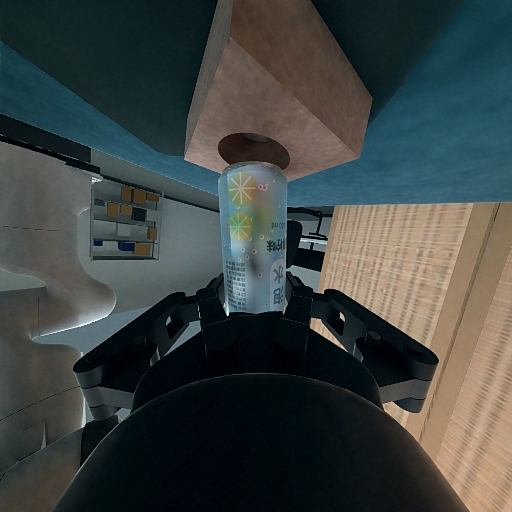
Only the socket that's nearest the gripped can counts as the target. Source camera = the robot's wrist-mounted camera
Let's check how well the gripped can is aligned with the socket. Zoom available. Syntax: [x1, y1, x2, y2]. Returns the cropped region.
[110, 90, 400, 380]
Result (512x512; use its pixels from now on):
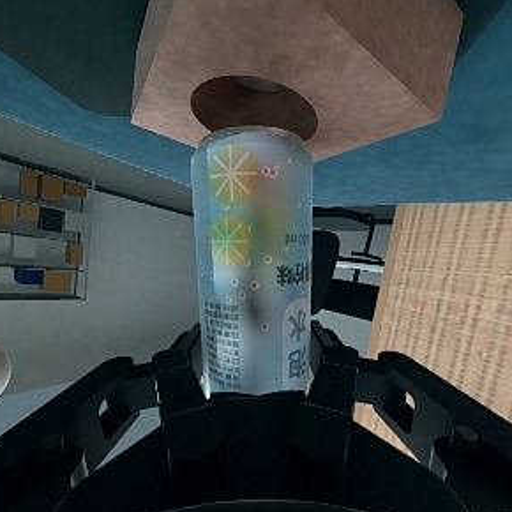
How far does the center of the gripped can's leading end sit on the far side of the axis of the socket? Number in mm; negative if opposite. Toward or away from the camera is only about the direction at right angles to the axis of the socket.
-0.2
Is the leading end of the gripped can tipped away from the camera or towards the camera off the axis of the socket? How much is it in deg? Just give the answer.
4° towards
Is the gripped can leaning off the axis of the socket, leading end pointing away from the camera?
No
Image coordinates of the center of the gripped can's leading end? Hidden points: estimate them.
(251, 147)
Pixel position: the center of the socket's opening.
(254, 120)
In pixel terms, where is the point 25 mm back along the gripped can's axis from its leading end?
(252, 204)
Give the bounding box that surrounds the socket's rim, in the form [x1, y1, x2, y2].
[190, 75, 317, 149]
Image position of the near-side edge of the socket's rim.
(260, 77)
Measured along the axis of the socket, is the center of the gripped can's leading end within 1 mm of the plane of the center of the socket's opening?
No
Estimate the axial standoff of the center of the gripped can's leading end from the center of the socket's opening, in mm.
11.7
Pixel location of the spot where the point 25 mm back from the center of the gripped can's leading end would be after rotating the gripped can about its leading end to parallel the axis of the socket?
(243, 203)
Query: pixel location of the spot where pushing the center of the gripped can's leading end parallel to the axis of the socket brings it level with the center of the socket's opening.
(255, 120)
